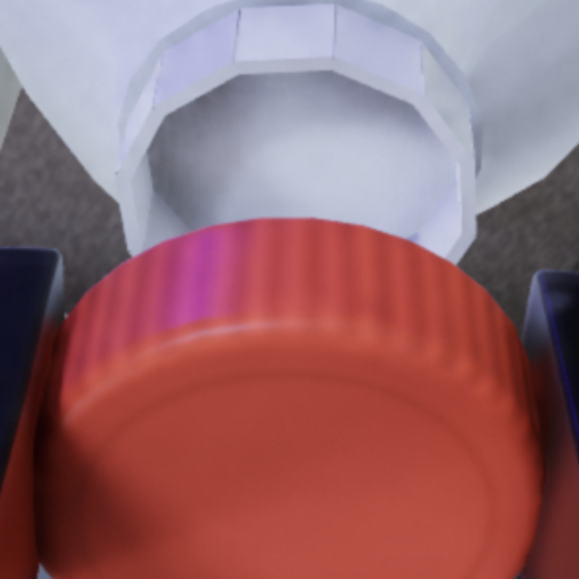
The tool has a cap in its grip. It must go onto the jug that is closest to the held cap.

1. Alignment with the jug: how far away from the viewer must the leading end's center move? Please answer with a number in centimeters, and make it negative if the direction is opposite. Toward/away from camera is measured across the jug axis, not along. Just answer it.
-0.19
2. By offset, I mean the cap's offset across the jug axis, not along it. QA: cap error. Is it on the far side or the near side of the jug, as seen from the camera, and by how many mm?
Far side, 1.9 mm
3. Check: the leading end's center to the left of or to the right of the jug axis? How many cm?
0.01 cm right
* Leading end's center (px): [289, 396]
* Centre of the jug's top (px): [297, 207]
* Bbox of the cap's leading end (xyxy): [46, 207, 530, 555]
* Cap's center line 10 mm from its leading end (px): [287, 492]
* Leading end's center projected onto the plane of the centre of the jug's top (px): [297, 223]
